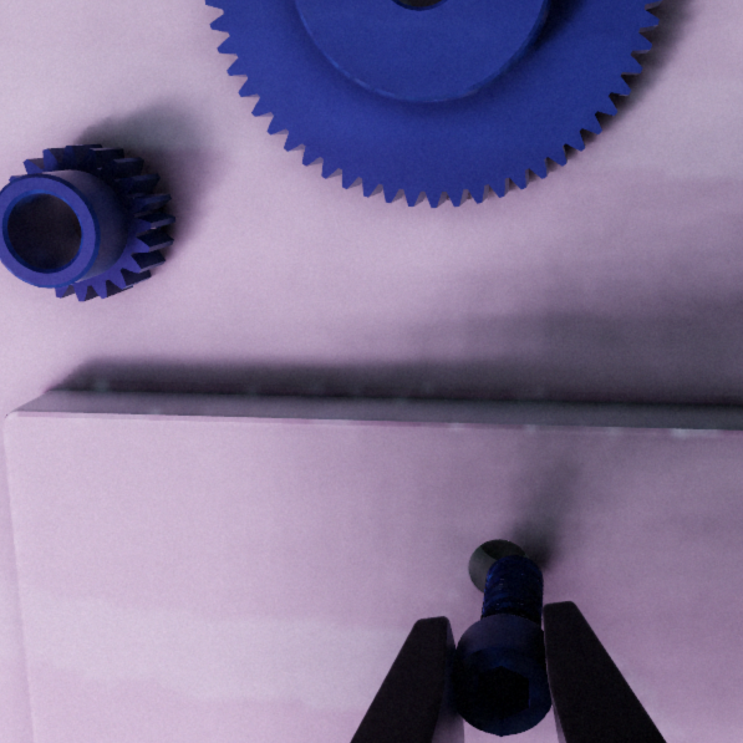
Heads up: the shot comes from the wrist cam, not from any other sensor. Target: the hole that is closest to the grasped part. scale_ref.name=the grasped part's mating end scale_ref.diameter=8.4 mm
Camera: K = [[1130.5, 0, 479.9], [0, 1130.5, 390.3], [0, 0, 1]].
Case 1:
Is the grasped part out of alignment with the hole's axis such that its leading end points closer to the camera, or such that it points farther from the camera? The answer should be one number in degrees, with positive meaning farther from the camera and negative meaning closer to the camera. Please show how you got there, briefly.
Leading end at (514, 578)
20 mm back along its center line: (506, 653)
If it were straight, that would be at (506, 640)
The difference has a component of 12.3 px farther from the camera
At about 7.14 px/mm, that's 12.3 / 7.14 = 1.7 mm
Its back end leans asin(1.7 / 20) = 5° that way, so its leading end points closer to the camera
Final answer: -5
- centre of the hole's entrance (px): (499, 568)
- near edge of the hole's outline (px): (504, 540)
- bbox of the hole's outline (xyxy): [469, 540, 529, 597]
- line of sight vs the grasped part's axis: 28°
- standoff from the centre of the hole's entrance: 2.9 mm
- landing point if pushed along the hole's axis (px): (516, 570)
